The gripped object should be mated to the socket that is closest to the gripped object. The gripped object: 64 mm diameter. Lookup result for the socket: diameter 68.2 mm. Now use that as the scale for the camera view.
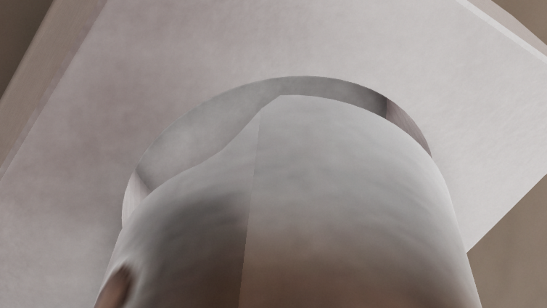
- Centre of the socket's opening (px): (284, 213)
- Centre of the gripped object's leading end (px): (291, 230)
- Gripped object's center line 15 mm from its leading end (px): (289, 288)
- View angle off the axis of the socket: 43°
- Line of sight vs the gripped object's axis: 43°
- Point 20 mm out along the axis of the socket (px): (303, 283)
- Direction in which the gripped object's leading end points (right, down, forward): [0.04, -0.52, 0.85]
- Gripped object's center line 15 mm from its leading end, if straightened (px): (307, 288)
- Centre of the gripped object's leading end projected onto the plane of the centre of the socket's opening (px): (282, 201)

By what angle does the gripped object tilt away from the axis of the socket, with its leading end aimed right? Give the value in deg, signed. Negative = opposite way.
12

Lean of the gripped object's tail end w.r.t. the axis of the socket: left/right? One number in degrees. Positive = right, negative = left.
-12

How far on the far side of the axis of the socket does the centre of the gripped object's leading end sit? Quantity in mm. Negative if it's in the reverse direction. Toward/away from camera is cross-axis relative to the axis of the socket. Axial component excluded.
-3

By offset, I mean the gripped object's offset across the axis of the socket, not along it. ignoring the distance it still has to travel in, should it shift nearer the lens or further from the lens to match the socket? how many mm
further from the lens, 3 mm

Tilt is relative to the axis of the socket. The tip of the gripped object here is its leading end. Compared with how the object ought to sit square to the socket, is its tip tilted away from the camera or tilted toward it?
Away from the camera

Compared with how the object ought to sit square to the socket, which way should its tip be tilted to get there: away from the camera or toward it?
Toward it
